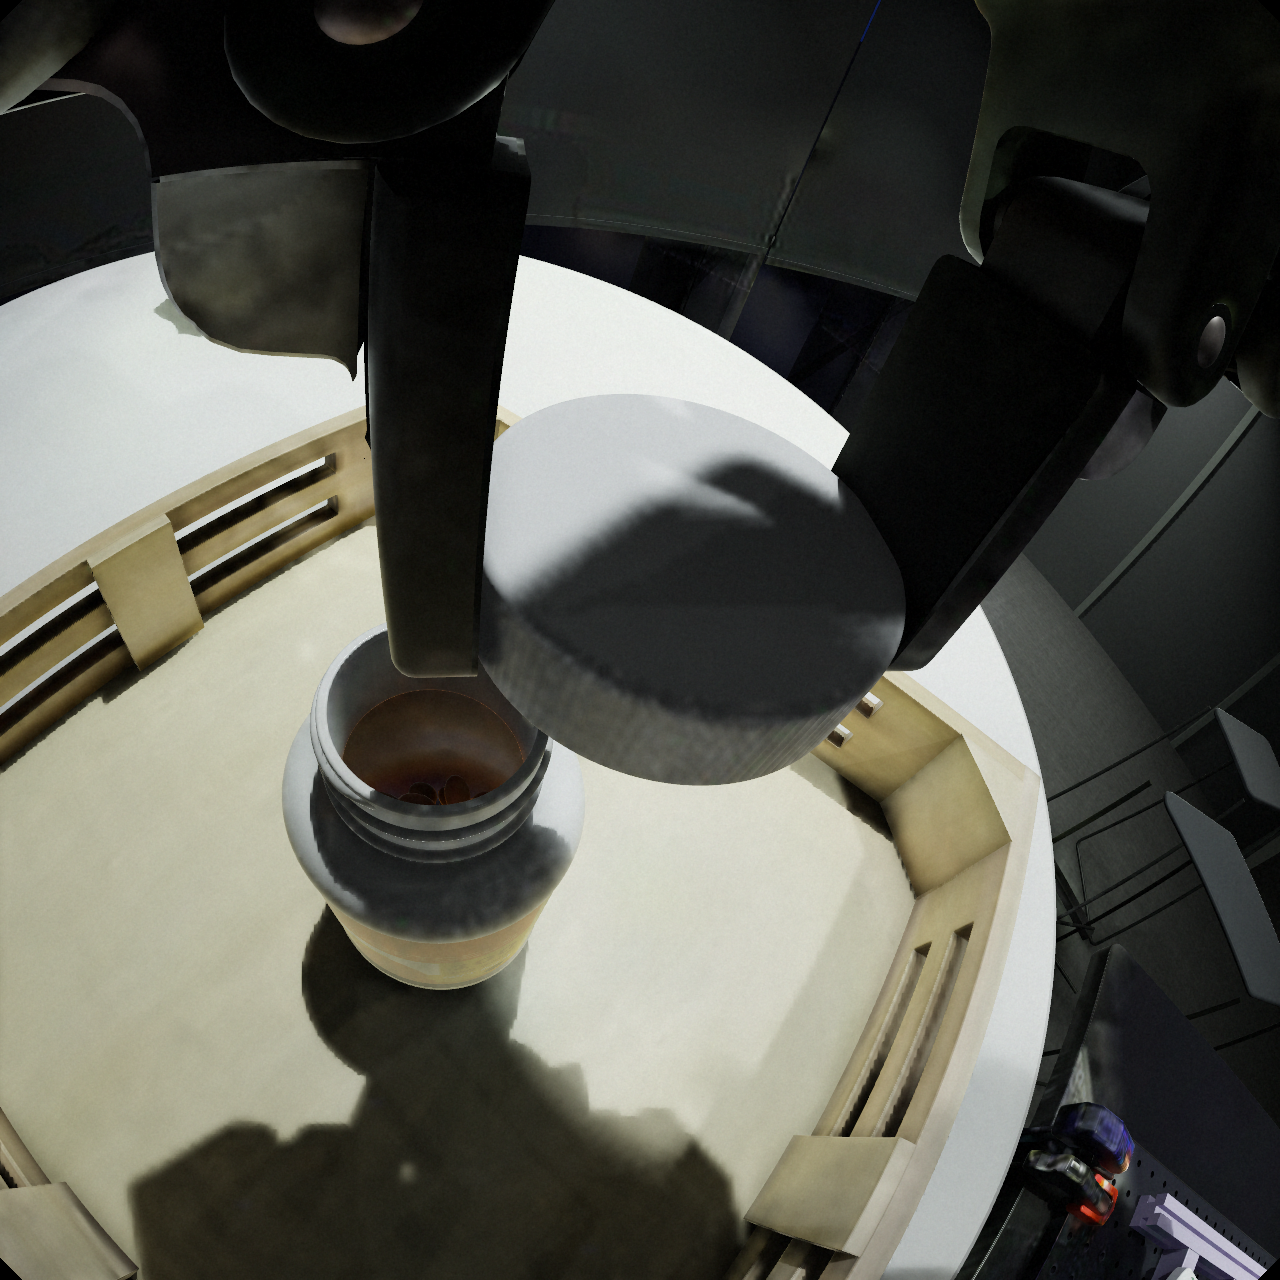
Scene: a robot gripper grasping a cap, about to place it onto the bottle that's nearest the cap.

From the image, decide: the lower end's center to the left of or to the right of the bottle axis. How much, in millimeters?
right, 24.4 mm

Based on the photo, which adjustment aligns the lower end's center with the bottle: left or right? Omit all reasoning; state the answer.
left

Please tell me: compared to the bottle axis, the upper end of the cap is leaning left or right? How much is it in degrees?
left, 2 deg

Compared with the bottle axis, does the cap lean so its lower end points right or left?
right

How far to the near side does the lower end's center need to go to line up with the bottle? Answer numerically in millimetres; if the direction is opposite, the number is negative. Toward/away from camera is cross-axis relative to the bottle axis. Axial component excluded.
-4.3

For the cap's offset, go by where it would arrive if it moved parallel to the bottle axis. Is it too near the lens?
Yes
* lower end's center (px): (671, 596)
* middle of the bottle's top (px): (432, 704)
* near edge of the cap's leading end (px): (661, 784)
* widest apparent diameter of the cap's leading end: 407 px
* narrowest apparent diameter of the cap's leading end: 300 px
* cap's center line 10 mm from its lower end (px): (701, 522)
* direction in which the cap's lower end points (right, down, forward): [-0.23, 0.60, 0.76]
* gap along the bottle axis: 35.4 mm
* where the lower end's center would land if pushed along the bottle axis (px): (592, 766)
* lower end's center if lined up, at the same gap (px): (441, 511)
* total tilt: 4 deg
